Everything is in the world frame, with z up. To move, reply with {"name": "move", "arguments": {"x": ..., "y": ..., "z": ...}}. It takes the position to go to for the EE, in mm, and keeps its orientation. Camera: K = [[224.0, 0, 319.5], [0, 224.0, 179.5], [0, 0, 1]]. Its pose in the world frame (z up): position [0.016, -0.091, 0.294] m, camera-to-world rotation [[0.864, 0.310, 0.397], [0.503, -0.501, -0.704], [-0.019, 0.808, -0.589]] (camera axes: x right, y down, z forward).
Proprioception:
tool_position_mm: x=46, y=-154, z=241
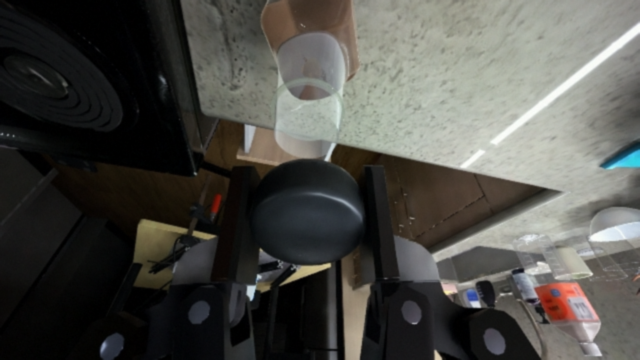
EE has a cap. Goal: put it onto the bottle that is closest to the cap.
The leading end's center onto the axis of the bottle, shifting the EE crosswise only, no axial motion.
{"name": "move", "arguments": {"x": 43, "y": -155, "z": 241}}
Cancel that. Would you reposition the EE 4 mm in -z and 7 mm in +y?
{"name": "move", "arguments": {"x": 46, "y": -147, "z": 237}}
